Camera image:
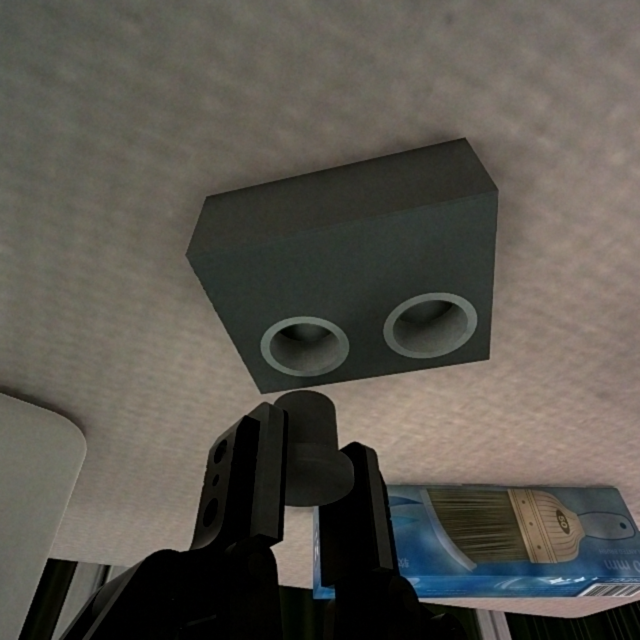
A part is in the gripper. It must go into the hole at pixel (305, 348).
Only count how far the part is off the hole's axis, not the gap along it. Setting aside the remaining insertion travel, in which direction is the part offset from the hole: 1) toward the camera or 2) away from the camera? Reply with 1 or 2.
2
